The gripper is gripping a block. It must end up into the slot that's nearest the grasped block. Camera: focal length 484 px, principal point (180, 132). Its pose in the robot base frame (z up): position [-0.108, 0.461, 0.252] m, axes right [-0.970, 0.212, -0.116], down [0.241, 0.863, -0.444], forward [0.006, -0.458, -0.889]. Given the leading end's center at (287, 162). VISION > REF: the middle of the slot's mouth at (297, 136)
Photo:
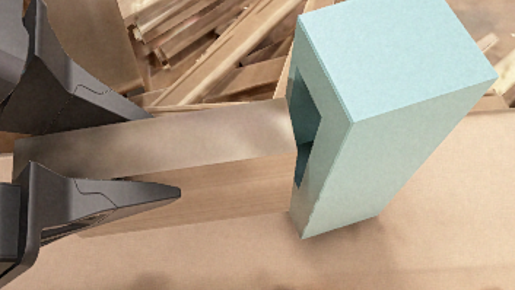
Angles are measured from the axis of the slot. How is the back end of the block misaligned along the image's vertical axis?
Tilted up

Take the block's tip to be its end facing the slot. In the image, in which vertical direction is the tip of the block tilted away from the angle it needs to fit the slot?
Down

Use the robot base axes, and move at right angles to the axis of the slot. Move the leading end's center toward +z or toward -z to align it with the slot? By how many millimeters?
+z, 3.5 mm

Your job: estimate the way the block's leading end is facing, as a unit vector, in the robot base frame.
[-0.99, 0.13, 0.05]

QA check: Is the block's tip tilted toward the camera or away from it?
The tip is tilted 7° toward the camera.

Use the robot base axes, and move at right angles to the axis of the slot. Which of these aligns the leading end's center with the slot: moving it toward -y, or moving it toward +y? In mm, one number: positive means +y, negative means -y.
-8.8

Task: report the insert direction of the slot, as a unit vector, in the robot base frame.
[-1.00, -0.07, 0.00]
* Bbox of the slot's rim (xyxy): [281, 65, 321, 190]
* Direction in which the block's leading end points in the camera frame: [0.98, -0.15, -0.11]
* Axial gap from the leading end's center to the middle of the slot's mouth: 8.0 mm
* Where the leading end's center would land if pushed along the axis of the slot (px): (304, 156)
